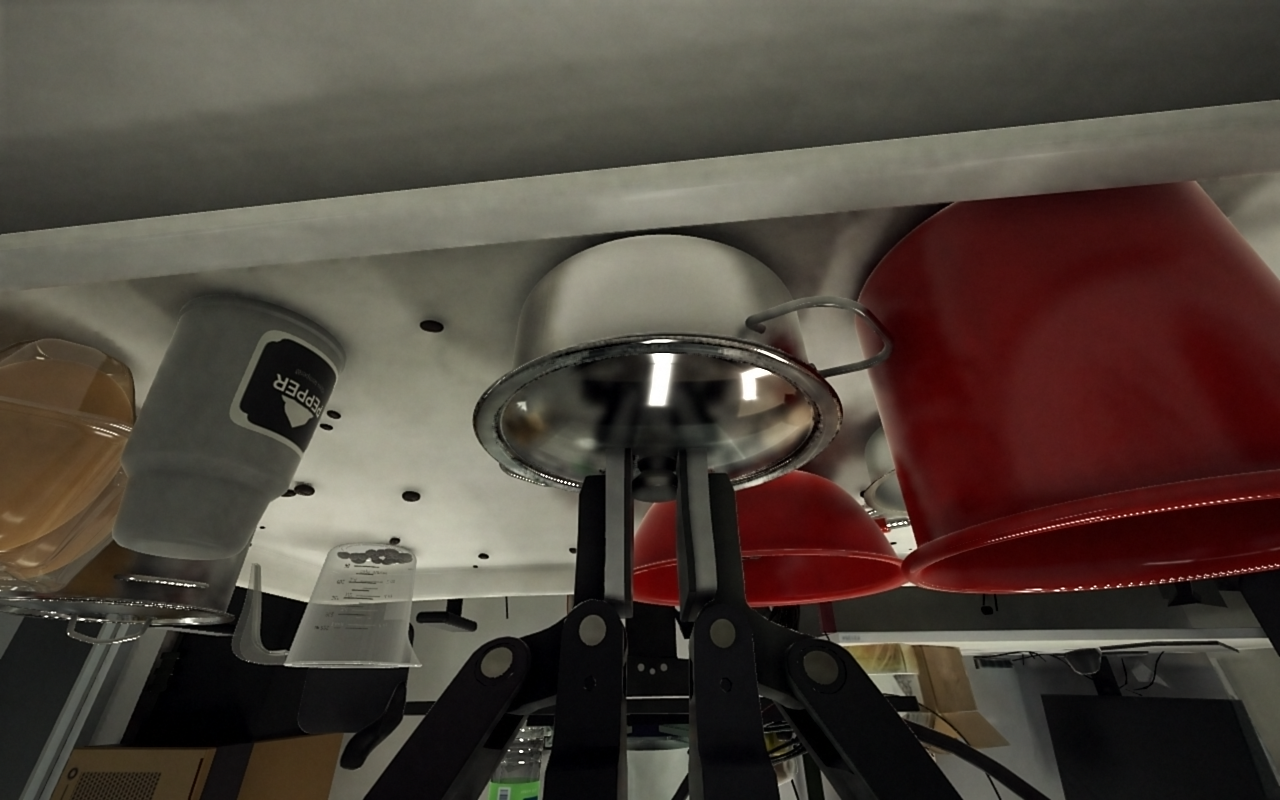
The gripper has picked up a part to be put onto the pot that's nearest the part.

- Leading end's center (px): (655, 435)
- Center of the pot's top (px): (660, 436)
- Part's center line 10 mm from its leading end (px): (656, 469)
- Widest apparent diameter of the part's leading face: 321 px
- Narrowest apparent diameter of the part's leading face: 142 px
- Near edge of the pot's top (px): (658, 333)
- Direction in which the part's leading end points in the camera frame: [-0.01, -0.87, 0.49]
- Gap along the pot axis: 4.2 mm
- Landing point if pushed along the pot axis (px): (655, 421)
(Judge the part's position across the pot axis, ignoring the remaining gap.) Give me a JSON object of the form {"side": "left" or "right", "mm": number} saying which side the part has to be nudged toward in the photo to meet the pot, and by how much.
{"side": "right", "mm": 1.4}
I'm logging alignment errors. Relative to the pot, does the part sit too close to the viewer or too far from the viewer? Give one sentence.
It sits too close to the viewer.
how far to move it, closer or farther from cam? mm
farther, 9.5 mm
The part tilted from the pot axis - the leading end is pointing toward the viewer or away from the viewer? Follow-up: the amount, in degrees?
Toward, 1 deg
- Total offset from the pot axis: 9.6 mm
